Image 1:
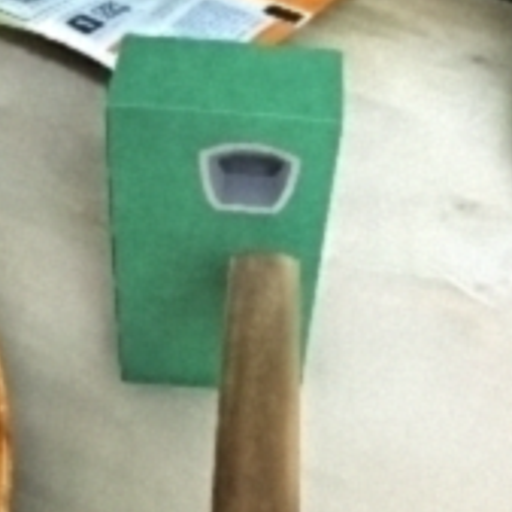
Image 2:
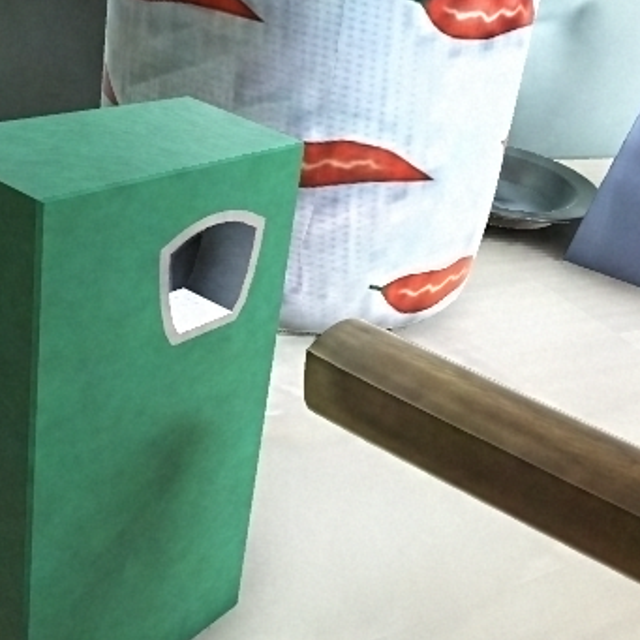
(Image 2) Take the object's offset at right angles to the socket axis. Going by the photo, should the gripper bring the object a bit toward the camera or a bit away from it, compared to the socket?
A bit toward the camera, 8.0 mm.

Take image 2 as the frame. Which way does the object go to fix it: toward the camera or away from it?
Toward the camera, 8.0 mm.

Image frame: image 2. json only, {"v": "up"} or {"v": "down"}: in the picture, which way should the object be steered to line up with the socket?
{"v": "up"}
